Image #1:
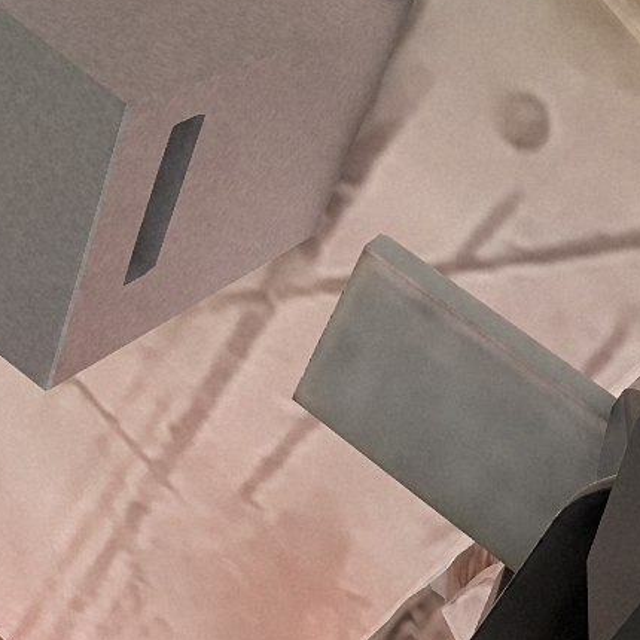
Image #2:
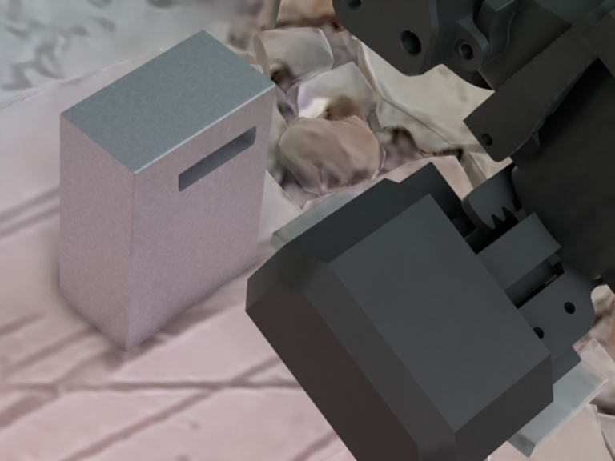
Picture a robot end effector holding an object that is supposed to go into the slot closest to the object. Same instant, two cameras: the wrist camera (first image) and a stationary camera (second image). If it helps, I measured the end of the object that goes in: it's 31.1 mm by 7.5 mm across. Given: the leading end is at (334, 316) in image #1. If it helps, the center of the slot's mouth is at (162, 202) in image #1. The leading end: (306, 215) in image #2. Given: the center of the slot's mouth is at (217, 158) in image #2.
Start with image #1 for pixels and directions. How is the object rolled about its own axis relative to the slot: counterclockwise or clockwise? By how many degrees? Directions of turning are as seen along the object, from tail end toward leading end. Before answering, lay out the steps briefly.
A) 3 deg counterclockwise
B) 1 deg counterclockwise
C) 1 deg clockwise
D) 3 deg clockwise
Across its leading end, its midline runs from (299, 389) to (373, 236)
Matched to the slot, that would run from (303, 387) to (370, 238)
So it's rolled about 3° clockwise
Answer: D
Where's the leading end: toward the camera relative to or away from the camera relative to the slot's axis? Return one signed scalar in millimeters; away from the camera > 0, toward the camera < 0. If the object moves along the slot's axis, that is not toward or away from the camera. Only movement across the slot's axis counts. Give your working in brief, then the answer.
Image #1: leading end at (334, 316), slot at (162, 202)
Image #2: leading end at (306, 215), slot at (217, 158)
Let g be the gap along the axis, d the offset away from image #1's camera, and s the offset downward in image #1
s ≈ -2.3 mm
In image #1 it looks 29.7 mm out along the axis: 0.92 g + 0.4 d = 29.7
In image #2 it looks -2.9 mm across the axis (down is positive): 0.96 d + 0.27 s = -2.9
Solving: g = 33.3 mm, d = -2.4 mm
Answer: -2.4
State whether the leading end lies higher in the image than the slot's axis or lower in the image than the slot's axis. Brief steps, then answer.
Leading end at (334, 316), slot at (162, 202)
Gap along the axis ≈ 33.5 mm
Pushed straight in, it lands at (166, 186)
Its miss has a component of 14.6 px up in the image
Scale that way ≈ 6.45 px/mm
Offset = 14.6 / 6.45 = 2.3 mm
Answer: Higher
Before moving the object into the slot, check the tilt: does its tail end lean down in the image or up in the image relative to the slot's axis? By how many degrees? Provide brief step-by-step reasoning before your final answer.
Leading end at (334, 316)
30 mm back along its center line: (492, 432)
If it were straight, that would be at (490, 436)
The difference has a component of 4.1 px up in the image
At about 6.65 px/mm, that's 4.1 / 6.65 = 0.6 mm
Its tail end leans asin(0.6 / 30) = 1° that way, so its leading end points down in the image
Answer: Up, 1 deg
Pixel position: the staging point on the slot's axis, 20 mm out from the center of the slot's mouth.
(261, 279)
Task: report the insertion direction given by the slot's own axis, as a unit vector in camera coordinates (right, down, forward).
[-0.79, -0.61, 0.08]
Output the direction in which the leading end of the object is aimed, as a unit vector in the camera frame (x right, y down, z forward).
[-0.80, -0.60, 0.08]
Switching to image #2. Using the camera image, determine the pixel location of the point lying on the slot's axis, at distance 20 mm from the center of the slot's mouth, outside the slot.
(265, 196)
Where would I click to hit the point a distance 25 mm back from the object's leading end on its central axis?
(371, 265)
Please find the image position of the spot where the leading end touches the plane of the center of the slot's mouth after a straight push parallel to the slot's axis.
(225, 152)
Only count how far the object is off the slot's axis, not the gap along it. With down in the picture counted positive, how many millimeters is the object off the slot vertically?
-2.9 mm
